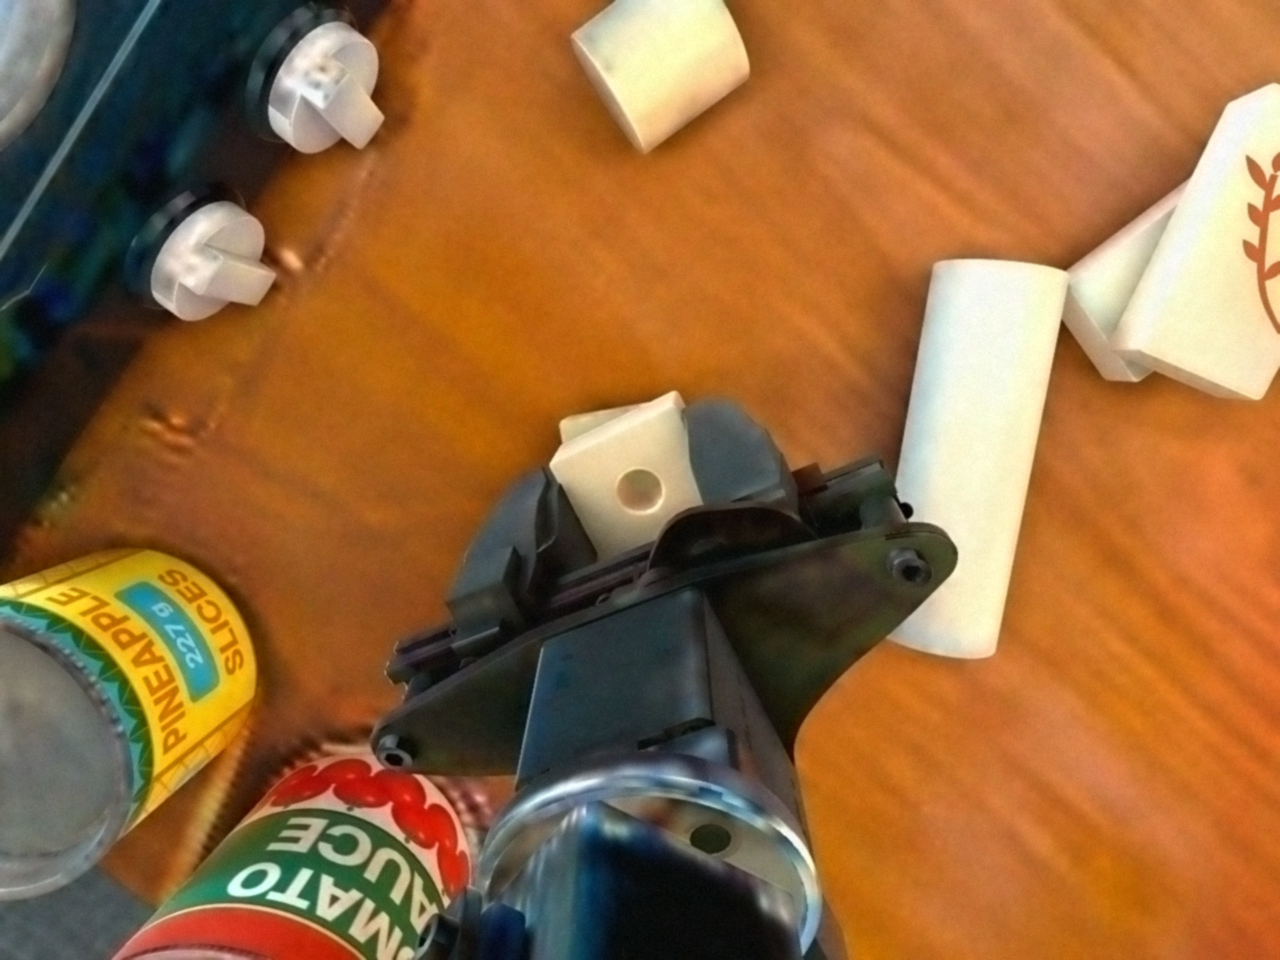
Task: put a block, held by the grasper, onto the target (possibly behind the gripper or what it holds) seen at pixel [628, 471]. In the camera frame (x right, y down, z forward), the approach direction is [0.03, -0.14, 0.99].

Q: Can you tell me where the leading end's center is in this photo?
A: (645, 472)

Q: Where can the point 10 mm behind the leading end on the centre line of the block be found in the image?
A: (642, 485)

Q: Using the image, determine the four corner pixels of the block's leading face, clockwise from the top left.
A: (558, 445), (677, 388), (732, 498), (616, 550)

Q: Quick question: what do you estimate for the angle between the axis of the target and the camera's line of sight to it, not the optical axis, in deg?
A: 8

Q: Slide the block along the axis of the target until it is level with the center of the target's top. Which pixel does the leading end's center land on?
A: (646, 468)

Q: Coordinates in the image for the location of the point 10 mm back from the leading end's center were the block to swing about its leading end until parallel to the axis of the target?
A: (644, 478)

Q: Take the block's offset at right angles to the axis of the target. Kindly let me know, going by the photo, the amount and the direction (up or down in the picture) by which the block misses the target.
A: Up, 1 mm

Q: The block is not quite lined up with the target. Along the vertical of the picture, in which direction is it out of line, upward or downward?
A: Upward

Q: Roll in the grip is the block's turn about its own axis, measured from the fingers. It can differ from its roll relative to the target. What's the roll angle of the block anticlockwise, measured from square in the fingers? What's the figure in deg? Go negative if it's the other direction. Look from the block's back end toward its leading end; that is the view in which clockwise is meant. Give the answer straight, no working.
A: +3

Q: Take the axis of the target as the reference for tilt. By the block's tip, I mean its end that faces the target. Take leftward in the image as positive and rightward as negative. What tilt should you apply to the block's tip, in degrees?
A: 3°

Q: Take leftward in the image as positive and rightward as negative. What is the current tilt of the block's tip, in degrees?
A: -3°

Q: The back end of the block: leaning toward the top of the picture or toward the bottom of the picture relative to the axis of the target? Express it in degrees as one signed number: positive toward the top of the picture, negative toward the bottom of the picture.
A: -10

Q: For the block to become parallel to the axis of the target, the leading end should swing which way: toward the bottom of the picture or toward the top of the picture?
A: Down

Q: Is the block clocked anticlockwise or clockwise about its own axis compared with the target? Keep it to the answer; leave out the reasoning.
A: Anticlockwise

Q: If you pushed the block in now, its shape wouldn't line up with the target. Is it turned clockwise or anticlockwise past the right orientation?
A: It's turned anticlockwise past it.

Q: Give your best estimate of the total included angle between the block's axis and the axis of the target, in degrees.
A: 11
